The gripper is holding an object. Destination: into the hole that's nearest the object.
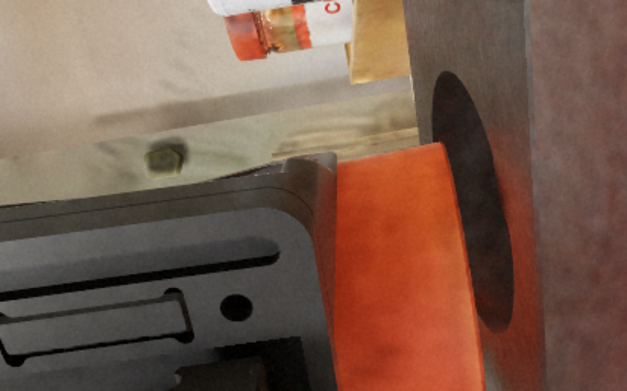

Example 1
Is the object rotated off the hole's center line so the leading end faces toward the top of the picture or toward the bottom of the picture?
down
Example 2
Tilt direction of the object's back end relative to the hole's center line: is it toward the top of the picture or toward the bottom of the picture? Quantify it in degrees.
4 degrees up
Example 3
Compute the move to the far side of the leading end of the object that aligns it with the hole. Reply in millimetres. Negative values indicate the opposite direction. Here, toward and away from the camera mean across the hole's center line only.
+4.6
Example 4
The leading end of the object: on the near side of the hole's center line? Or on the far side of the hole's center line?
near side
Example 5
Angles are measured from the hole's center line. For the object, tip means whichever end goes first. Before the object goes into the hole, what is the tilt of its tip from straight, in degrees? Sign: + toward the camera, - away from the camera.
+8°
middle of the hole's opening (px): [464, 199]
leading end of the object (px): [461, 276]
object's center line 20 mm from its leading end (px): [388, 284]
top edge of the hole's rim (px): [437, 78]
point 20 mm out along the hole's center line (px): [396, 212]
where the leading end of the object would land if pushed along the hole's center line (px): [484, 271]
